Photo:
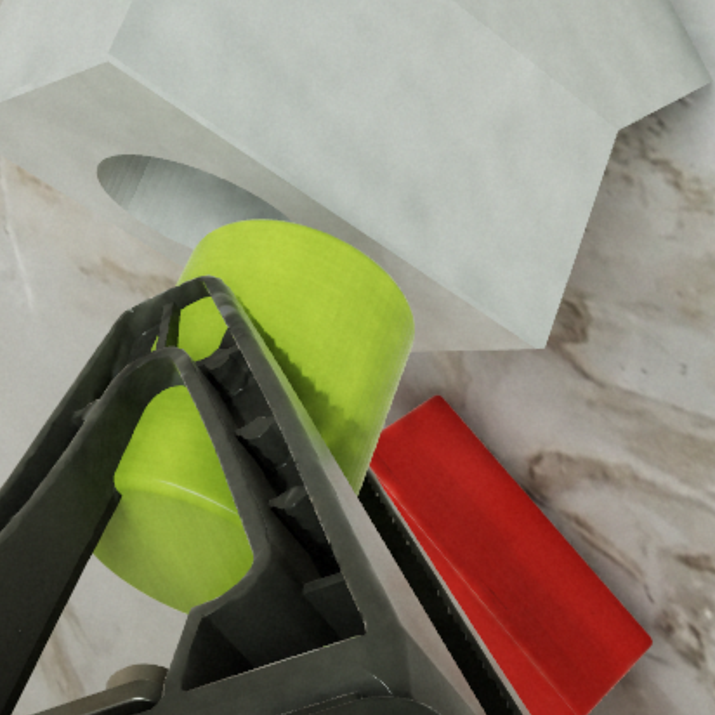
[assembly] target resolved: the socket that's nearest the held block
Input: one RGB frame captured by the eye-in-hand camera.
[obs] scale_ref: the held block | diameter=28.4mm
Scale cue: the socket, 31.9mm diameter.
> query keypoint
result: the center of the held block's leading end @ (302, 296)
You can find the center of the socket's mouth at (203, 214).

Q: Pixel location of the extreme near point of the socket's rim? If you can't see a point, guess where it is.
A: (214, 175)

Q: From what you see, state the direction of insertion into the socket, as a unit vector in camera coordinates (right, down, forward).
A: [0.38, -0.87, 0.32]

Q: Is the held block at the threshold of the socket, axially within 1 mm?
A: No

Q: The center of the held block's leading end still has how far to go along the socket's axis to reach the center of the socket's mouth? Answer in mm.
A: 12.3 mm

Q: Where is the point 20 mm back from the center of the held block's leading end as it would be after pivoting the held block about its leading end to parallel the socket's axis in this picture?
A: (241, 448)

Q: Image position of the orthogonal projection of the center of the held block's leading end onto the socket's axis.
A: (169, 293)

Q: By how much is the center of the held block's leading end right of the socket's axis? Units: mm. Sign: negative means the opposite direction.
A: 15.8

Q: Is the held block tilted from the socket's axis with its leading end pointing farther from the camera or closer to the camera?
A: Farther

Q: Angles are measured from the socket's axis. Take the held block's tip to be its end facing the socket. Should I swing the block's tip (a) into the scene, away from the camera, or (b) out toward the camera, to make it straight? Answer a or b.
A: b

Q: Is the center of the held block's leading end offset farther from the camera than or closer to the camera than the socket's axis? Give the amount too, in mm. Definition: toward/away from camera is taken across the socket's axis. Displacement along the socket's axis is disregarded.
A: 21.7 mm closer

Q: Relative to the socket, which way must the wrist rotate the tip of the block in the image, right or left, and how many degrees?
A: Left, 2 degrees

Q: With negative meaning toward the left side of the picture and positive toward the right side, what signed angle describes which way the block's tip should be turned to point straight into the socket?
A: -2°
